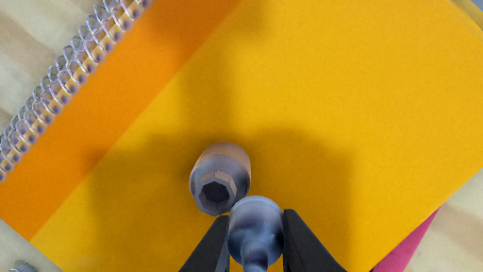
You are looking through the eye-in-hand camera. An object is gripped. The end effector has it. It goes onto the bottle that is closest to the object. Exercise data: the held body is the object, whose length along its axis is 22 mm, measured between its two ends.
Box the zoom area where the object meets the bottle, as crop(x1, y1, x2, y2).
crop(140, 72, 340, 272)
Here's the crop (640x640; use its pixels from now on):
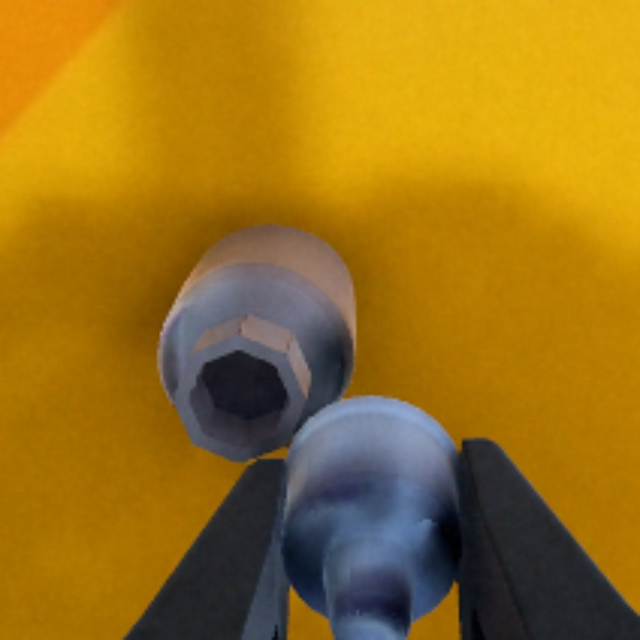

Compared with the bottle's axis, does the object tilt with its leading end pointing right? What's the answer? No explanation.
No

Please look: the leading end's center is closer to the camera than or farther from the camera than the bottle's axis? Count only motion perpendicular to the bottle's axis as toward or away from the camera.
Farther

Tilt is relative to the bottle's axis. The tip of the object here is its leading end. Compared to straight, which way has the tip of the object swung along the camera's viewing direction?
Toward the camera

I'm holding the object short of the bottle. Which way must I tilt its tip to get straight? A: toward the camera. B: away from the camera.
B
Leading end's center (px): (374, 473)
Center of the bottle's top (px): (239, 399)
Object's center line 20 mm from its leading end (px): (371, 617)
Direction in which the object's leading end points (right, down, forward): [0.05, -0.35, 0.93]
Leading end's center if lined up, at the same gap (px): (234, 410)
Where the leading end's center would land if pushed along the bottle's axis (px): (374, 460)
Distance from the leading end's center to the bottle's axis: 14.4 mm
